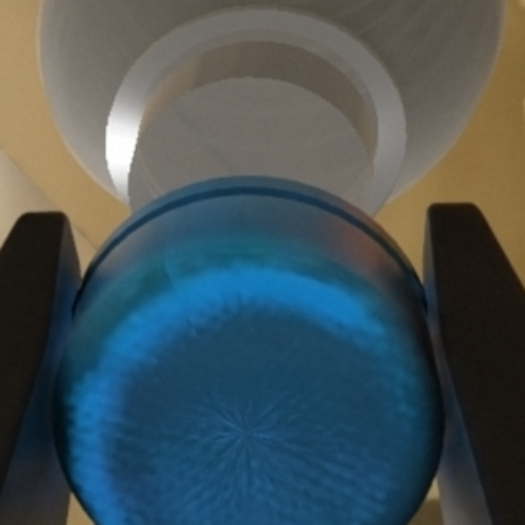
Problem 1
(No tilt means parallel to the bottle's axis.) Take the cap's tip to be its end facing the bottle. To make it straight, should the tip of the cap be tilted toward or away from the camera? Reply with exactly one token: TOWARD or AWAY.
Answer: TOWARD

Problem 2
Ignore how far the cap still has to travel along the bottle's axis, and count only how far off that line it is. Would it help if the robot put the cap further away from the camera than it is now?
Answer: Yes

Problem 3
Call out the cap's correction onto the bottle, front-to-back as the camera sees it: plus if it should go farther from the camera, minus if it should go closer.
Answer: +2 mm
